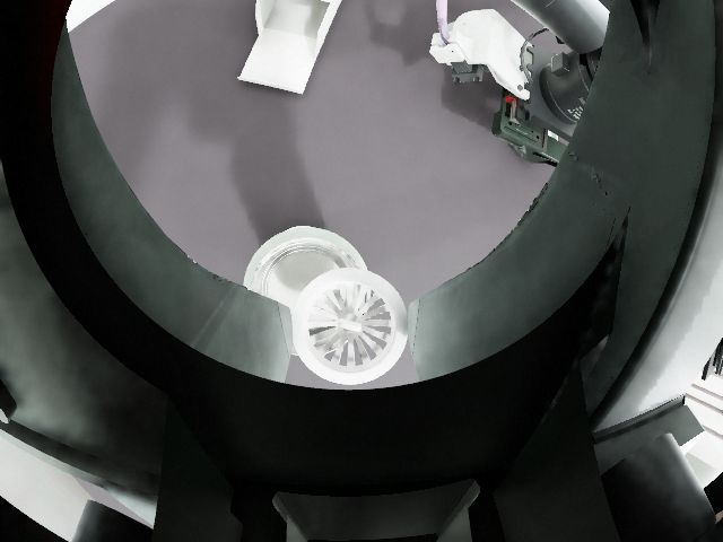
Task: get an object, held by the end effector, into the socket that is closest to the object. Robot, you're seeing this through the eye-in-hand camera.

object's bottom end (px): [350, 323]
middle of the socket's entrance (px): [308, 301]
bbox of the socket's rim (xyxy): [251, 243, 364, 354]
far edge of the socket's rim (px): [327, 351]
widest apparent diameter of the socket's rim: 113 px
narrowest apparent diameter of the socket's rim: 110 px
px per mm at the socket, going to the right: 2.4
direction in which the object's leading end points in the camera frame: [-0.01, 0.07, 1.00]
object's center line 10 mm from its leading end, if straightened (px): [354, 330]
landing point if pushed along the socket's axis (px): [347, 318]
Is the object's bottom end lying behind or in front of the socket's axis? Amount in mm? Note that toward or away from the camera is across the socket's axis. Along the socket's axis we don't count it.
behind, 12.9 mm
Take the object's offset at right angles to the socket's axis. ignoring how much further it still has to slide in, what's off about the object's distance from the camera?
it's too far
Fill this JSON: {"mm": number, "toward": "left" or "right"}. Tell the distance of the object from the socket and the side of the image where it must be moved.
{"mm": 13.2, "toward": "left"}
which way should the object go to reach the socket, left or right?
left
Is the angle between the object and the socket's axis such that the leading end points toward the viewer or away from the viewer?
away
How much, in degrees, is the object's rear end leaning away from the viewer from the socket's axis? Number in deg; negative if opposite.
-15
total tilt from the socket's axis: 16 deg
